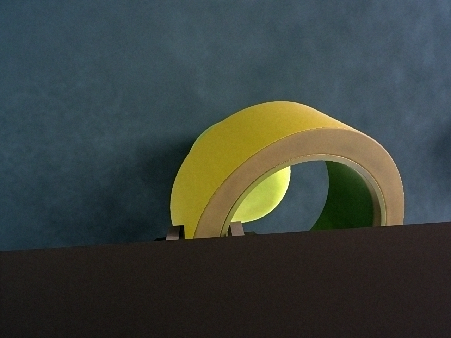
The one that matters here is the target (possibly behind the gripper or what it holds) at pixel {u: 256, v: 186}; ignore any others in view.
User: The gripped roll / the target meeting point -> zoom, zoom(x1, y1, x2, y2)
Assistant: zoom(120, 88, 370, 338)
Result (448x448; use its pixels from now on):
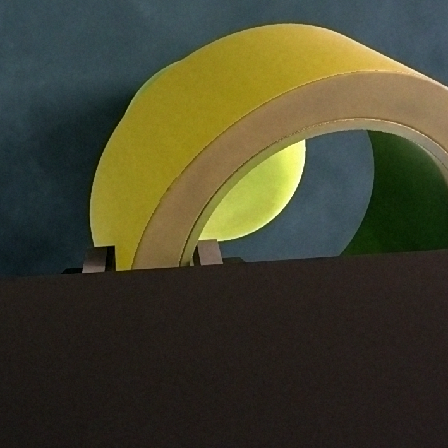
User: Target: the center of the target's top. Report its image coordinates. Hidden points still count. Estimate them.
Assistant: (244,176)
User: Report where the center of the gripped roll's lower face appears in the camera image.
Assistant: (261,192)
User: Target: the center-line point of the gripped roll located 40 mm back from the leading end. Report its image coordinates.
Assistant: (317,254)
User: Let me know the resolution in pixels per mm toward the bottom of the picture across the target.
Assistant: 3.0
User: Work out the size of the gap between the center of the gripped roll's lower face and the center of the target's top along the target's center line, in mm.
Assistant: 10.9 mm
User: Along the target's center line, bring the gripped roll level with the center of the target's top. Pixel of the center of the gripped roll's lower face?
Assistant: (248,180)
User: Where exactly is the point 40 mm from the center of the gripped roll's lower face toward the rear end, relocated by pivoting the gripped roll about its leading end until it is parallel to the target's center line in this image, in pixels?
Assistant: (320,243)
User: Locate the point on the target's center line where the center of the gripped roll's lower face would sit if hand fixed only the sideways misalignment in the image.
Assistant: (257,188)
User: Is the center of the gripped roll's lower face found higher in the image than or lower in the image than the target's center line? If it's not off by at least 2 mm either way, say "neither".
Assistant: neither
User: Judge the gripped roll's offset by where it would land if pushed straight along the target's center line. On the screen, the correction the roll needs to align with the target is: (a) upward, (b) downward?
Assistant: (a) upward
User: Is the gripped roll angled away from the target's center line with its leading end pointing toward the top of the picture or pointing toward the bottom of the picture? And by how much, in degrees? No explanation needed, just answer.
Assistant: up, 4°
